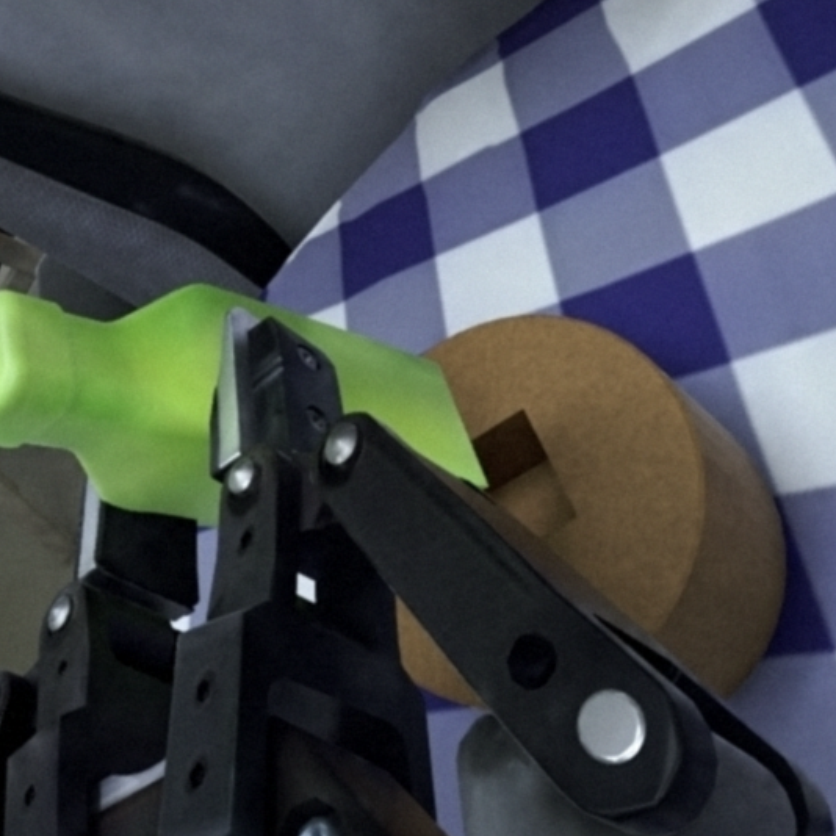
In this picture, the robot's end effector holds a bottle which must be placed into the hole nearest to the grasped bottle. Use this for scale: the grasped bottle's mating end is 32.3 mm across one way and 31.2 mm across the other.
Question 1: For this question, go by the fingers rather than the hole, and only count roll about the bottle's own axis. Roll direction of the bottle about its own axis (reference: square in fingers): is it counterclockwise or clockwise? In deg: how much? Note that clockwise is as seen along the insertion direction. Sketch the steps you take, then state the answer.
Across its leading end, its midline runs from (391, 396) to (434, 514)
Square in the fingers, that would run from (385, 400) to (440, 511)
So it's rolled about 6° clockwise
Answer: 6 degrees clockwise
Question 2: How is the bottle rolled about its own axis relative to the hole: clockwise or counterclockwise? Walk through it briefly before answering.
Across its leading end, its midline runs from (391, 396) to (434, 514)
Matched to the hole, that would run from (385, 400) to (440, 510)
So it's rolled about 7° clockwise
Answer: clockwise
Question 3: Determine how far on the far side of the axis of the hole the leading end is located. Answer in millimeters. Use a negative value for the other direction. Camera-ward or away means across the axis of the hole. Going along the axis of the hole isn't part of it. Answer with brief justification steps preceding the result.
Leading end at (412, 453), hole at (492, 493)
Gap along the axis ≈ 36.0 mm
Pushed straight in, it lands at (492, 500)
Its miss has a component of 3.1 px to the near side
Scale that way ≈ 3.42 px/mm
Offset = 3.1 / 3.42 = 0.9 mm
Answer: -0.9
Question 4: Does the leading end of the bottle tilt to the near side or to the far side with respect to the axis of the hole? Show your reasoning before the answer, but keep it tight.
Leading end at (412, 453)
50 mm back along its center line: (273, 426)
If it were straight, that would be at (272, 370)
The difference has a component of 23.5 px to the near side
At about 3.3 px/mm, that's 23.5 / 3.3 = 7.1 mm
Its back end leans asin(7.1 / 50) = 8° that way, so its leading end points to the far side
Answer: far side
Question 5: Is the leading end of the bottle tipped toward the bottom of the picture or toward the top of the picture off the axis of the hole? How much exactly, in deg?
11 degrees up
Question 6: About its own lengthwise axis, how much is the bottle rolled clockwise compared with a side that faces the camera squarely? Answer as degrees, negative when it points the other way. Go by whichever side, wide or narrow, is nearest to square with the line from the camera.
-34
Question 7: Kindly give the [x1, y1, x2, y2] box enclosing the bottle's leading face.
[343, 367, 491, 539]
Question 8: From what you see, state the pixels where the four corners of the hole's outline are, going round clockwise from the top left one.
(419, 472), (523, 407), (578, 516), (460, 581)
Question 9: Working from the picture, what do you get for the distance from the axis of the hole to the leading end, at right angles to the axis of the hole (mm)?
2.0
